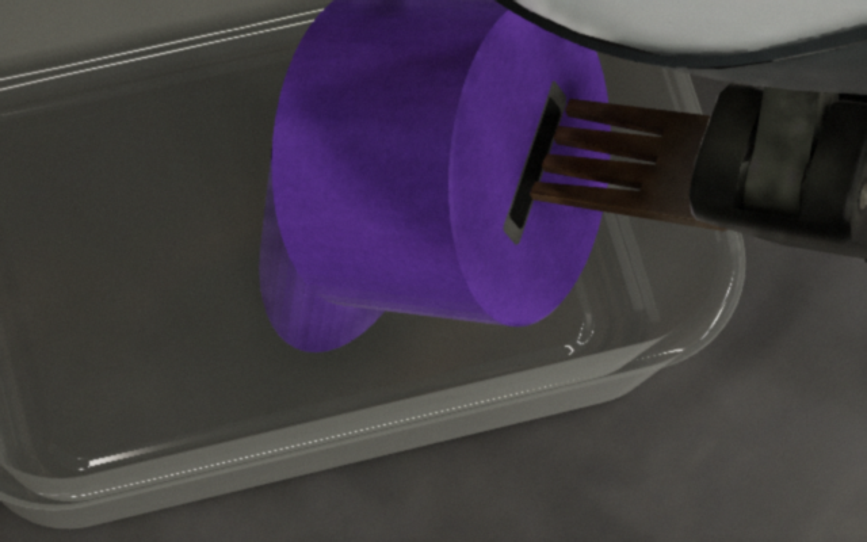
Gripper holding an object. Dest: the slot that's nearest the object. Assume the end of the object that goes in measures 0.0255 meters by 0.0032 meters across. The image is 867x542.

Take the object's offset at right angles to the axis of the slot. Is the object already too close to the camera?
Yes
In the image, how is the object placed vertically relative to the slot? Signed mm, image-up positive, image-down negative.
+3.2 mm
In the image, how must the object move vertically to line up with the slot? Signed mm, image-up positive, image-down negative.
-3.2 mm
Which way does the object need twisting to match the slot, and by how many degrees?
Counterclockwise, 7°
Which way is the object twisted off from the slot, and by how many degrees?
Clockwise, 7°
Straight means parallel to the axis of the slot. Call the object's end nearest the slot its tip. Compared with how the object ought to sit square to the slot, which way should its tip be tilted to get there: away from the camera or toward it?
Away from the camera
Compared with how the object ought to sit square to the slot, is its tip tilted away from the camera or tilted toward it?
Toward it
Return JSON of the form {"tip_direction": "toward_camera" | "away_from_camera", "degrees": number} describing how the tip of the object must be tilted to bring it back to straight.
{"tip_direction": "away_from_camera", "degrees": 3}
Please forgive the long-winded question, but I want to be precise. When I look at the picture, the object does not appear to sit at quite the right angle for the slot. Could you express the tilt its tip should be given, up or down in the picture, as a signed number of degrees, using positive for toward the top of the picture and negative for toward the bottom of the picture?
-3°
